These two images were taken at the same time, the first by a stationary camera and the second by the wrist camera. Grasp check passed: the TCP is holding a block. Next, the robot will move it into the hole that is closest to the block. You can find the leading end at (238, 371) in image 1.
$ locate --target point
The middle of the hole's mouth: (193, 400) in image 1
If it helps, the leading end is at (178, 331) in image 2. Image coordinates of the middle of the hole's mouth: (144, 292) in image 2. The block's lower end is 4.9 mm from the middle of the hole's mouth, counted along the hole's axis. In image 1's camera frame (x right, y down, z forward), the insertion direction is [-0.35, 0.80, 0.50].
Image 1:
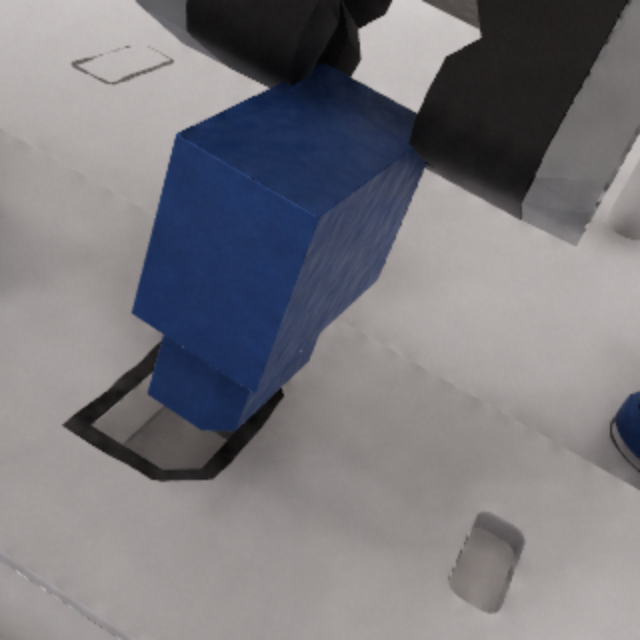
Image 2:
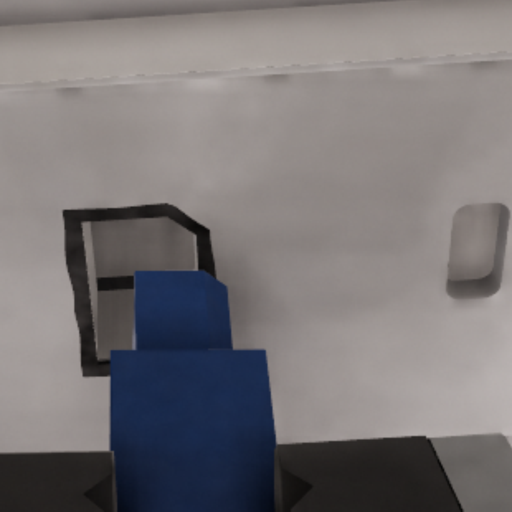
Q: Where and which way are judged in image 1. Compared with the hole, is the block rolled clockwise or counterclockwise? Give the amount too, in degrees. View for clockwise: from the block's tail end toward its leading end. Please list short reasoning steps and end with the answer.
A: Across its leading end, its midline runs from (203, 348) to (274, 394)
Matched to the hole, that would run from (201, 350) to (275, 393)
So it's rolled about 4° clockwise
=> 4 deg clockwise
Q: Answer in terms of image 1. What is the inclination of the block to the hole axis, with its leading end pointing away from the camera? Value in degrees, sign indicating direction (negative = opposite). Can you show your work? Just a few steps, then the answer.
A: If it were straight, the block would be seen about 53° from end-on
It's seen about 49° from end-on
Its tail end leans 53 - 49 = 4° closer to the camera, so its leading end points farther from the camera
=> +4
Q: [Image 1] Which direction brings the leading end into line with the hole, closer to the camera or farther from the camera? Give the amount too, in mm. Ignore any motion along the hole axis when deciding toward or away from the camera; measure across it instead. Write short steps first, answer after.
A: Image 1: leading end at (238, 371), hole at (193, 400)
Image 2: leading end at (178, 331), hole at (144, 292)
Let g be the gap along the axis, d the offset away from image 1's camera, and s the offset to the right in image 1
s ≈ 2.8 mm
In image 1 it looks 3.6 mm out along the axis: 0.77 g + 0.64 d - 0.01 s = 3.6
In image 2 it looks 3.2 mm out along the axis: 0.75 g - 0.62 d - 0.2 s = 3.2
Solving: g = 4.9 mm, d = -0.2 mm
=> 0.2 mm farther
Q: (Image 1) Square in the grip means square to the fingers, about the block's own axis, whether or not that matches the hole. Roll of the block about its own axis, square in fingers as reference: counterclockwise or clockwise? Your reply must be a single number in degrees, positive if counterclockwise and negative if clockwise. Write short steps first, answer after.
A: Across its leading end, its midline runs from (203, 348) to (274, 394)
Square in the fingers, that would run from (202, 350) to (275, 393)
So it's rolled about 3° clockwise
=> -3
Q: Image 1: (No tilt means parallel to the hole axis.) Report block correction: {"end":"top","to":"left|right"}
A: {"end":"top","to":"right"}
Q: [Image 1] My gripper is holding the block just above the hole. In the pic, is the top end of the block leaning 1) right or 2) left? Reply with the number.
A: 2
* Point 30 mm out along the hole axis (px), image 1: (302, 106)
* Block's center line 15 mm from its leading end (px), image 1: (285, 235)
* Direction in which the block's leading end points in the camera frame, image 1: [-0.30, 0.77, 0.56]
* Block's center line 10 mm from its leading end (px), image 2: (183, 443)
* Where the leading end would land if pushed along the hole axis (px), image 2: (174, 285)
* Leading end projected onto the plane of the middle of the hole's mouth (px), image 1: (222, 412)
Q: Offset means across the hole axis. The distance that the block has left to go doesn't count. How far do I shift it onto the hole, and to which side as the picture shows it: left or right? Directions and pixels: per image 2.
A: 2.7 mm to the left
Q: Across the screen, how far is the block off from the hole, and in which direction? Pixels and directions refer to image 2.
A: 2.7 mm to the right
